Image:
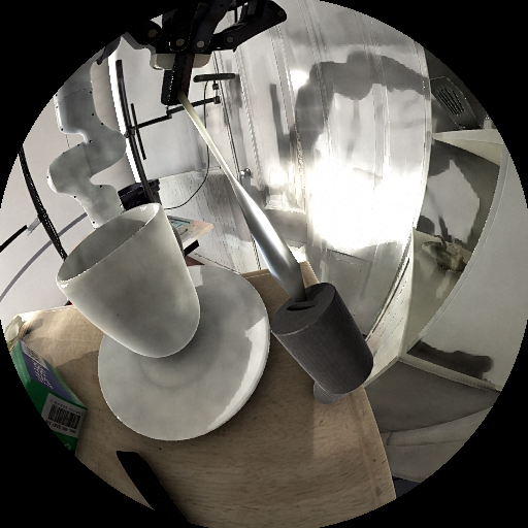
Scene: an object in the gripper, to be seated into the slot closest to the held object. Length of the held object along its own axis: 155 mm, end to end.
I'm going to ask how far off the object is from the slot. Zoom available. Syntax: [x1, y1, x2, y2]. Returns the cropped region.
[160, 170, 350, 360]
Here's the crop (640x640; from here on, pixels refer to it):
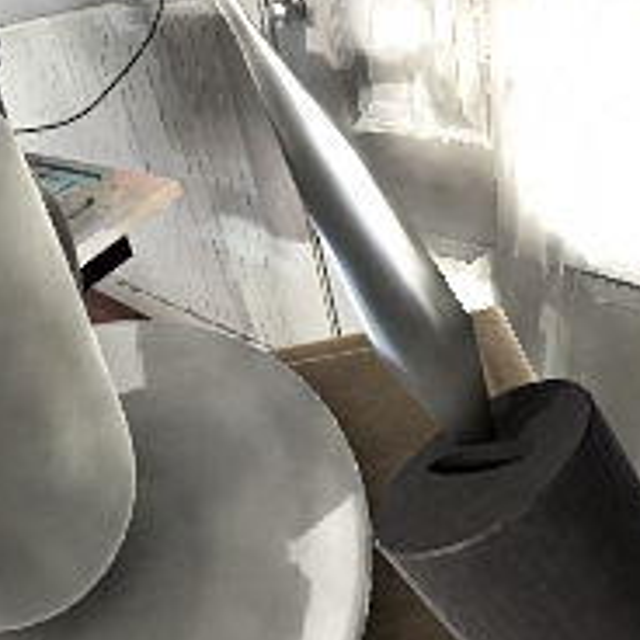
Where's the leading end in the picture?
(477, 443)
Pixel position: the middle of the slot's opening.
(476, 459)
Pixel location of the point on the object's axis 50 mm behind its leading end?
(286, 102)
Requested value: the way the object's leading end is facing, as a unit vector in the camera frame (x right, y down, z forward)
[0.49, 0.87, 0.06]
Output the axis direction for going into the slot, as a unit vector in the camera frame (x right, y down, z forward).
[0.59, 0.80, 0.13]
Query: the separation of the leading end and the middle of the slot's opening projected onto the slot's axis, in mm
1.4 mm
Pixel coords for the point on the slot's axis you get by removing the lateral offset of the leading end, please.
(470, 451)
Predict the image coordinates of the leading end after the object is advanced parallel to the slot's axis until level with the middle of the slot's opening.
(482, 451)
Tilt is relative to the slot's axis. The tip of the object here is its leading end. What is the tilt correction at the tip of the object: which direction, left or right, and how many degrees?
Right, 6.7°
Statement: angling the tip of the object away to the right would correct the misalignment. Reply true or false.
true
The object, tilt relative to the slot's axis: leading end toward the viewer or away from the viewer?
Toward
